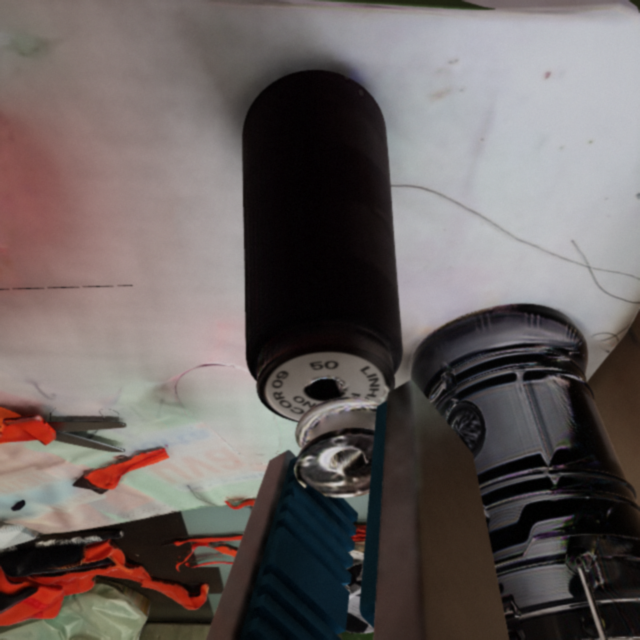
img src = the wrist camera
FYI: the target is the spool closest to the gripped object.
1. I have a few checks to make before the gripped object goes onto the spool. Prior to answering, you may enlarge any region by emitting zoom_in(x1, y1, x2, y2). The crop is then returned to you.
zoom_in(210, 250, 520, 560)
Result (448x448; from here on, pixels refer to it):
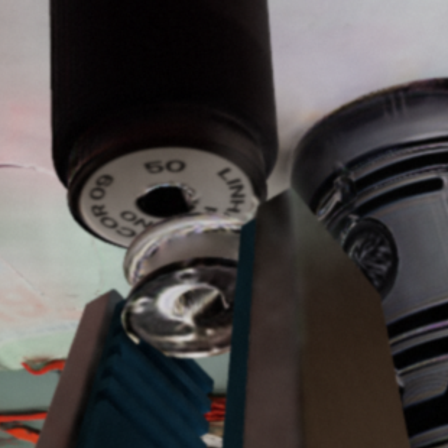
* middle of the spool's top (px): (167, 200)
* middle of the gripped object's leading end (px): (194, 259)
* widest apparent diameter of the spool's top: 201 px
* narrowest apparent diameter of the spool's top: 115 px
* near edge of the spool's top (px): (163, 137)
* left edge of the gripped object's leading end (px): (122, 265)
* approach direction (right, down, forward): [-0.02, -0.75, 0.67]
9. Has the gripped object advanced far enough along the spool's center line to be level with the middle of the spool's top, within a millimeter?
no
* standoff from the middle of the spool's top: 11.5 mm
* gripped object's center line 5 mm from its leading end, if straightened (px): (195, 289)
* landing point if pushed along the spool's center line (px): (190, 195)
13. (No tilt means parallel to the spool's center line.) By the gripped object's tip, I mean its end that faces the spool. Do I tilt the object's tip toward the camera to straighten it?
Yes.
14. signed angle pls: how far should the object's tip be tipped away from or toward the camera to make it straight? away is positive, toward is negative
-8°
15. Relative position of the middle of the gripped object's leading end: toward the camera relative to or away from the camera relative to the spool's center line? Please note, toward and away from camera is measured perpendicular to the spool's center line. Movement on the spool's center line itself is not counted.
toward
